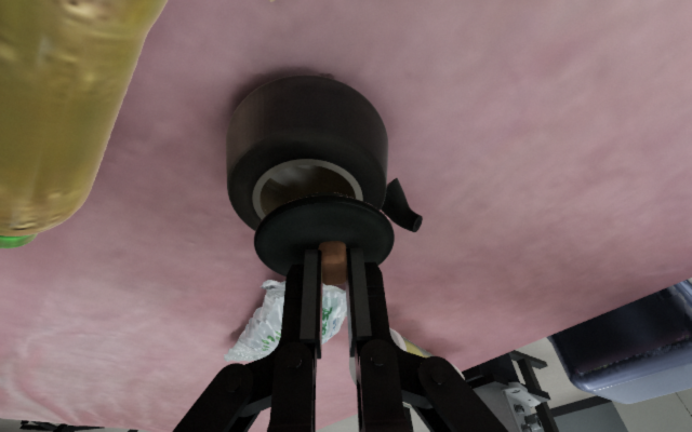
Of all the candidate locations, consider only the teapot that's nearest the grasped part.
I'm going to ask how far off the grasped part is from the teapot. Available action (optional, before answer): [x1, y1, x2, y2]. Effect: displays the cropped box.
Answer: [160, 0, 450, 290]
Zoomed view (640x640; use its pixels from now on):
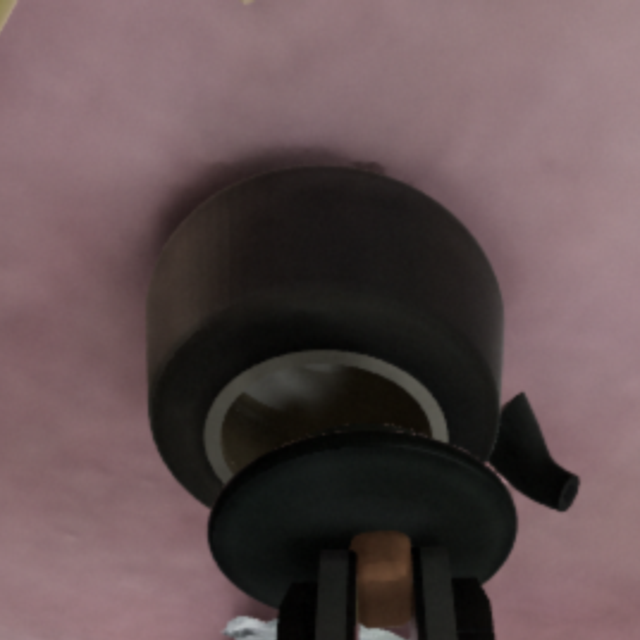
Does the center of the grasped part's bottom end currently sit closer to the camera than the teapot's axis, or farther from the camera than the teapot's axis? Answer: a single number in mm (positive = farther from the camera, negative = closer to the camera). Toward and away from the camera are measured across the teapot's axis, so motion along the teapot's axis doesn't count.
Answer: -12.4
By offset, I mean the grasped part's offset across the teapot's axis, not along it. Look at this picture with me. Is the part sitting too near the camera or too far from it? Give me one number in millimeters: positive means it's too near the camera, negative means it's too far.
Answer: +12.4 mm
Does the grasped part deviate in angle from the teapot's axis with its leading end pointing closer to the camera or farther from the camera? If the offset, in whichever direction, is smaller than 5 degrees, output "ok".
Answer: ok
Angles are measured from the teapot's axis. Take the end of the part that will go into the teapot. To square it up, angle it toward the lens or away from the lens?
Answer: Away from the lens
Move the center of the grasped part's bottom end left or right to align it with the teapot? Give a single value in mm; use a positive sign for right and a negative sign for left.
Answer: -7.8
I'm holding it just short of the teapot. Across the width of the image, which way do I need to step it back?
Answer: To the left.
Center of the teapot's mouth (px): (327, 447)
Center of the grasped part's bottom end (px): (363, 493)
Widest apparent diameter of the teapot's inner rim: 212 px
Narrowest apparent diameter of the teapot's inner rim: 150 px
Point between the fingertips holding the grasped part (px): (383, 606)
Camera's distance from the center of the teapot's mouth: 18.7 cm
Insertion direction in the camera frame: [-0.06, -0.72, 0.69]
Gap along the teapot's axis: 26.3 mm
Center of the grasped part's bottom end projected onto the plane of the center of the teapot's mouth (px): (360, 409)
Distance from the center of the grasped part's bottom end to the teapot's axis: 14.6 mm
